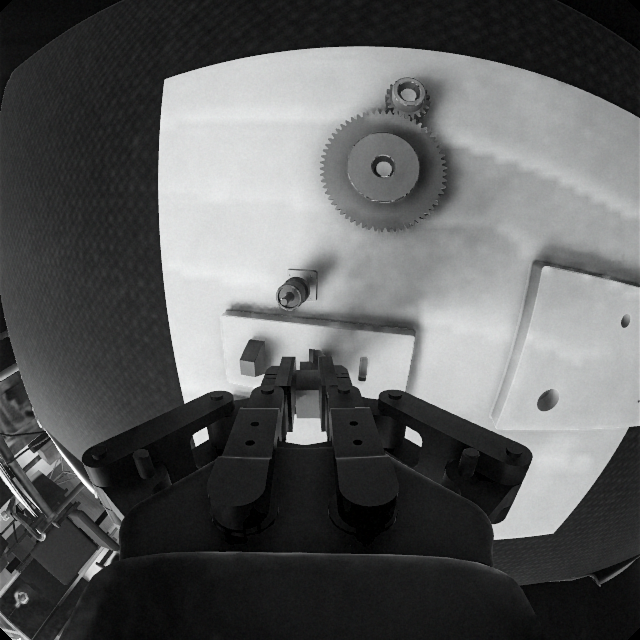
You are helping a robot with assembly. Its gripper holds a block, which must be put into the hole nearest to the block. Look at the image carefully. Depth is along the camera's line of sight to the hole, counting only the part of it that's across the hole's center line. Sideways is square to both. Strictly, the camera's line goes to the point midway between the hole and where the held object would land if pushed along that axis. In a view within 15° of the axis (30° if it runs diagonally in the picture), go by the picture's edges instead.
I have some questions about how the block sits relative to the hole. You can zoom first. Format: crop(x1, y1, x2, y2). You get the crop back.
crop(250, 350, 350, 450)
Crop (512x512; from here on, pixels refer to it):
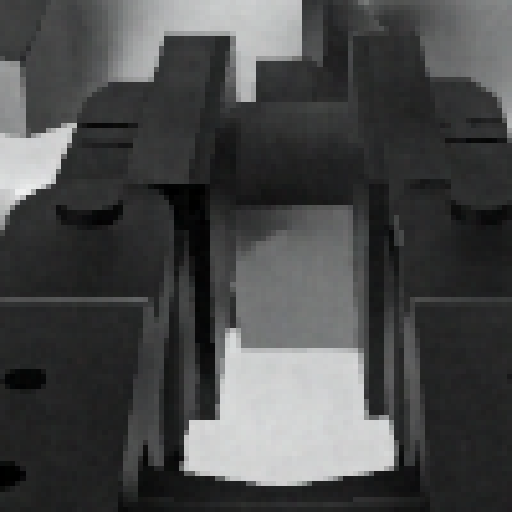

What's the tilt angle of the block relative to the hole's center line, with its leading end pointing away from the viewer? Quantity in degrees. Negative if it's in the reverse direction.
-4

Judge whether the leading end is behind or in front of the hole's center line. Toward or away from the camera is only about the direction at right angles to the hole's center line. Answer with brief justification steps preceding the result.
Leading end at (295, 116), hole at (344, 71)
Gap along the axis ≈ 6.2 mm
Pushed straight in, it lands at (308, 89)
Its miss has a component of 31.3 px away from the viewer
Scale that way ≈ 7.31 px/mm
Offset = 31.3 / 7.31 = 4.3 mm
So: Behind

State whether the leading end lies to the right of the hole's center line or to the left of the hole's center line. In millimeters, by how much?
Left, 2.9 mm

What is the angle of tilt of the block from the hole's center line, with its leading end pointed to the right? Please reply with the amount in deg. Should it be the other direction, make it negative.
-16

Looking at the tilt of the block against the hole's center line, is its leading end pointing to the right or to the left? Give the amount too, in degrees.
Left, 16 deg

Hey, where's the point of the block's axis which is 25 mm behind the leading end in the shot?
(295, 274)

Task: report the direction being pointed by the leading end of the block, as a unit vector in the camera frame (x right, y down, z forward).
[-0.03, -0.50, 0.86]

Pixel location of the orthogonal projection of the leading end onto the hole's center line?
(332, 98)
